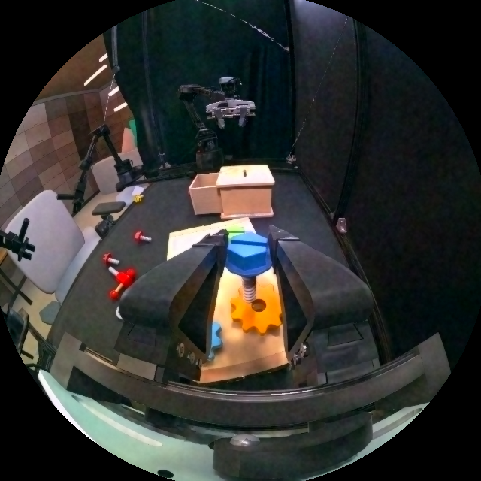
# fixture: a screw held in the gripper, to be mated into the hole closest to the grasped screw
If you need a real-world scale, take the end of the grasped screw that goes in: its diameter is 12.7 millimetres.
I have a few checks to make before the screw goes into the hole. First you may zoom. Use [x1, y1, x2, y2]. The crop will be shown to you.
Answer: [200, 250, 300, 350]
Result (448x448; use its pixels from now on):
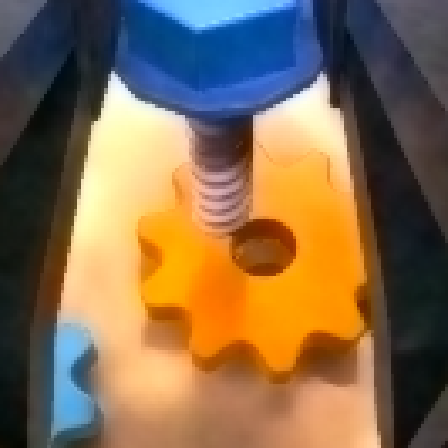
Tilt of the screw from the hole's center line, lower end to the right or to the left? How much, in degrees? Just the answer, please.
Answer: 0 deg
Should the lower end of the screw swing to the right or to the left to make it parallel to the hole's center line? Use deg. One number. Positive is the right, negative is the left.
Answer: 0
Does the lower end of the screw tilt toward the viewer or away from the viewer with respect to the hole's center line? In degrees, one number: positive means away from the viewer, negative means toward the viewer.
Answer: -8
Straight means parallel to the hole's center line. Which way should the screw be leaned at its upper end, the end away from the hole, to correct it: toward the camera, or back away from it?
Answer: Toward the camera
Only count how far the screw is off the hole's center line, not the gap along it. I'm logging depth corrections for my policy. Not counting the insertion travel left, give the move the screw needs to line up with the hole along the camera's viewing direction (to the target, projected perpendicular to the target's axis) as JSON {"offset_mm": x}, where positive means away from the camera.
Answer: {"offset_mm": -2}
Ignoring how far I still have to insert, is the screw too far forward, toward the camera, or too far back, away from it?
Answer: It's too far back.
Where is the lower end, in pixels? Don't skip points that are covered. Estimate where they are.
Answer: (222,215)
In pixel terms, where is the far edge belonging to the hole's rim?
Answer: (263,218)
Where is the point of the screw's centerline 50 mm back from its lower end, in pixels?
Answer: (216,16)
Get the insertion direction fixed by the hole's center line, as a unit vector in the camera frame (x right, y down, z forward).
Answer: [0.06, 0.73, 0.68]
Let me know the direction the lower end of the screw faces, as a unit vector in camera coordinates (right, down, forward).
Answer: [0.05, 0.82, 0.57]
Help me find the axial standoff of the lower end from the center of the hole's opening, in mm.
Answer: 11 mm
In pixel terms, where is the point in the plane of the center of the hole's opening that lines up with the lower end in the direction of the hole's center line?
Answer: (223,239)
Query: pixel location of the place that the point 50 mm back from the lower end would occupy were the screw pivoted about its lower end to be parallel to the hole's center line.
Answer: (215,50)
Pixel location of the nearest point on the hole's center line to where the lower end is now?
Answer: (265,223)
